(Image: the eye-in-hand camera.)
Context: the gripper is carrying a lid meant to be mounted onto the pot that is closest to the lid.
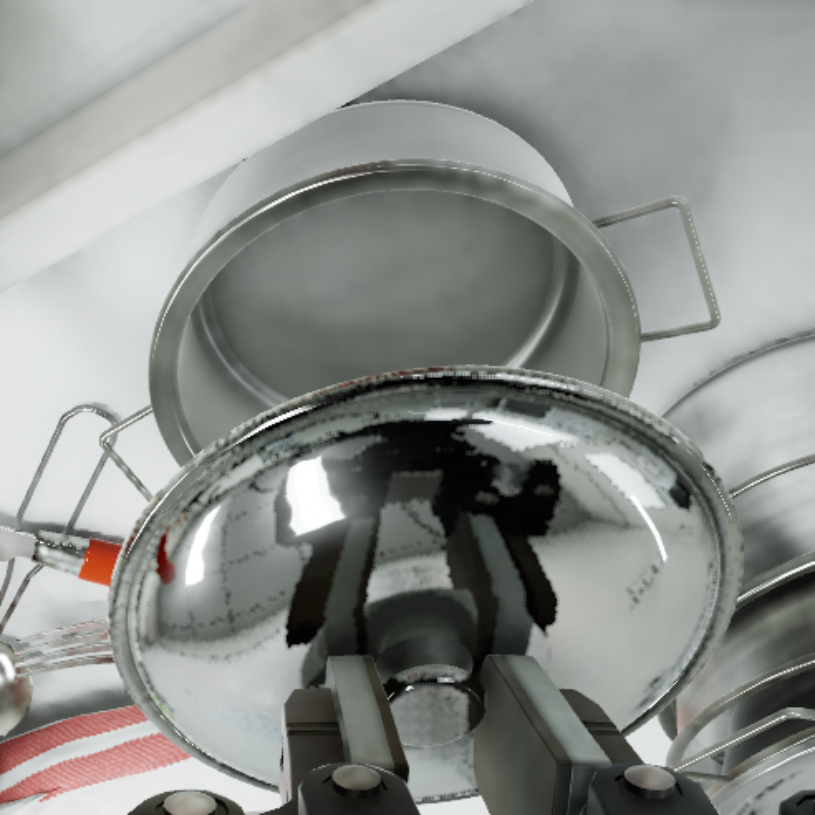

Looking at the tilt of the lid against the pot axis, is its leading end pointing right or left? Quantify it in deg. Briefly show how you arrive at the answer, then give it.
Leading end at [414, 620]
10 mm back along its center line: [422, 669]
If it were straight, that would be at [419, 672]
The difference has a component of 3.6 px right
At about 6.8 px/mm, that's 3.6 / 6.8 = 0.5 mm
Its back end leans asin(0.5 / 10) = 3° that way, so its leading end points left
Answer: left, 3°
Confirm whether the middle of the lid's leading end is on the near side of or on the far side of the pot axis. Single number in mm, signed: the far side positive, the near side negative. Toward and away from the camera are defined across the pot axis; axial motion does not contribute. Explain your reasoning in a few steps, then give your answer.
Leading end at [414, 620], pot at [388, 391]
Gap along the axis ≈ 72.7 mm
Pushed straight on, it lands at [387, 329]
Its miss has a component of 61.4 px to the near side
Scale that way ≈ 3.99 px/mm
Offset = 61.4 / 3.99 = 15.4 mm
Answer: -15.4
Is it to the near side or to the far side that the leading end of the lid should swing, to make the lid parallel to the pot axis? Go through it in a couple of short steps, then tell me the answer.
If it were straight, the lid would be seen about 52° from end-on
It's seen about 48° from end-on
Its back end leans 52 - 48 = 4° to the near side, so its leading end points to the far side
Answer: near side
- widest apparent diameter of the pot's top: 499 px
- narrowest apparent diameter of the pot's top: 385 px
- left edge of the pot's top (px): [152, 420]
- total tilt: 5°
